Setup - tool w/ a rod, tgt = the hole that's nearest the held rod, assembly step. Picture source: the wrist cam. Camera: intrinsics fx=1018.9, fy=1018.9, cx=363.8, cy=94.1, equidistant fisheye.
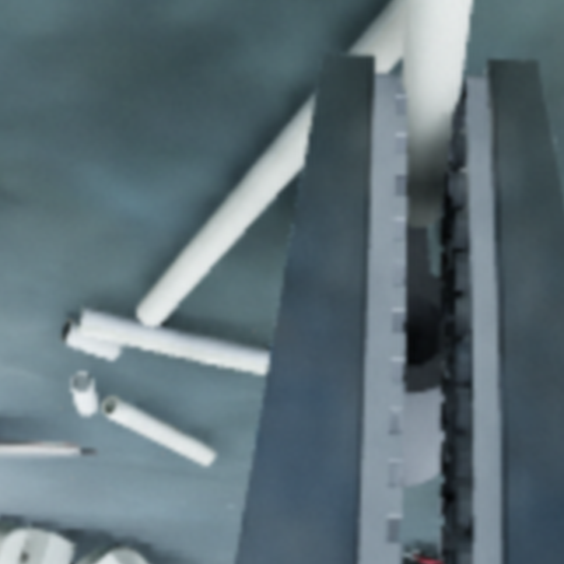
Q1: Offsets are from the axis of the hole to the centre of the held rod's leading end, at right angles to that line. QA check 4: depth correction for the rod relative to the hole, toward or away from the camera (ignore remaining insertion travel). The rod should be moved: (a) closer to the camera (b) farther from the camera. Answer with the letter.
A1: a
